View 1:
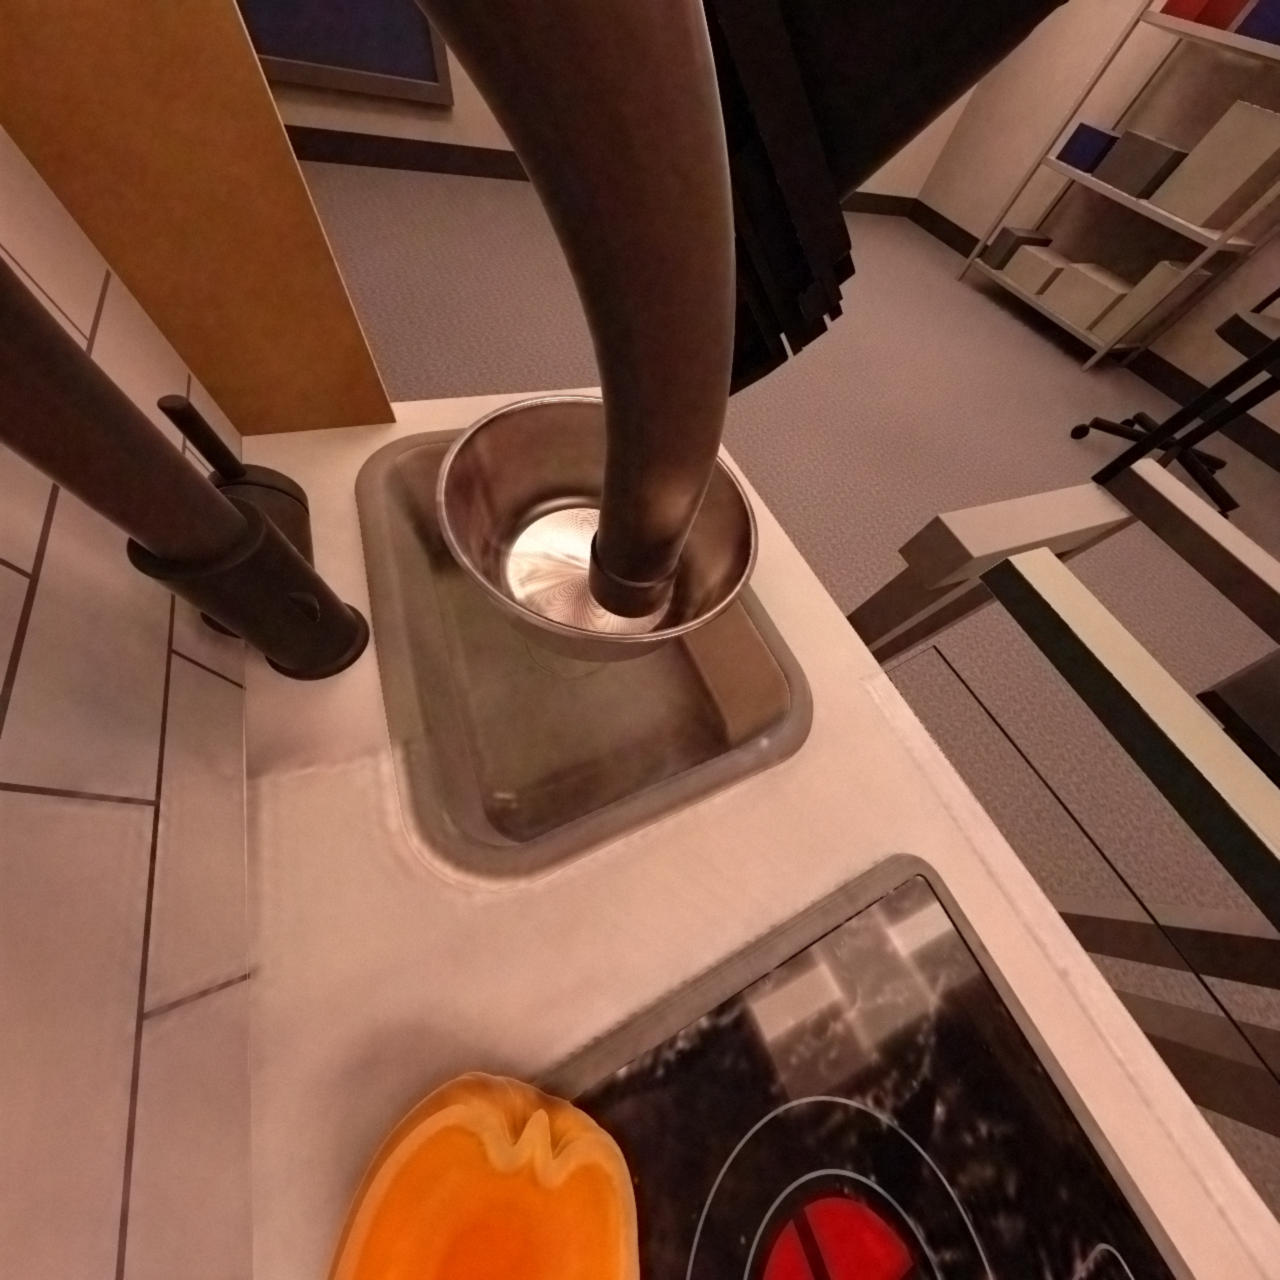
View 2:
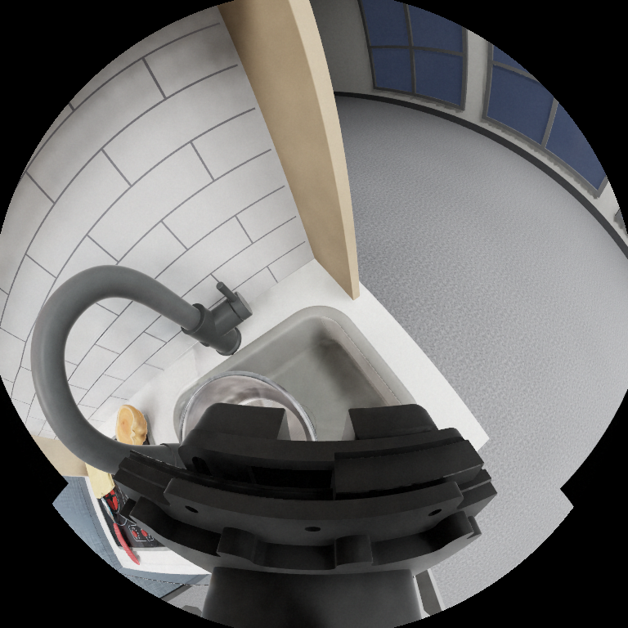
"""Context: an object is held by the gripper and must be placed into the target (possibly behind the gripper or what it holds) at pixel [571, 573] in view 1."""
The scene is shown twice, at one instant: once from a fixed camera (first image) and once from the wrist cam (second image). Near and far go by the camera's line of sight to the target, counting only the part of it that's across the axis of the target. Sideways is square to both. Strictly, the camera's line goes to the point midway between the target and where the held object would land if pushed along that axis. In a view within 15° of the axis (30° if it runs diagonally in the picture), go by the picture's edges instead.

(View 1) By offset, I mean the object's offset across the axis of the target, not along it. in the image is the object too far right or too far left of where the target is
too far right
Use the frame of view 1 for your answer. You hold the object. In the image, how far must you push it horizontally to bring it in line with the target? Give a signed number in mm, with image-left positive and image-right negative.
+11 mm
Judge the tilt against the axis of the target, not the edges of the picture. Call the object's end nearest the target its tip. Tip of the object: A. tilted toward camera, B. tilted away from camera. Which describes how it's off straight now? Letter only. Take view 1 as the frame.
B
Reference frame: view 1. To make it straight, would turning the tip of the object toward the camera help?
Yes
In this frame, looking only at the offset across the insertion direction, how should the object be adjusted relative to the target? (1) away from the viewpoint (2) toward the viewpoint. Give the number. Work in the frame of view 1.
1
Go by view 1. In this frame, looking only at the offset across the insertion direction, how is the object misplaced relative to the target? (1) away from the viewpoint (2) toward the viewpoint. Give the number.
2
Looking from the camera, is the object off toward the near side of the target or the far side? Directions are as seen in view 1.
Near side
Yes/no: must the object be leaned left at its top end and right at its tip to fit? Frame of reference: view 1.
yes
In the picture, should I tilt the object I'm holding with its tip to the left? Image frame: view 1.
No
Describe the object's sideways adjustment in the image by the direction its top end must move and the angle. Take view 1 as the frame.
Left, 4°
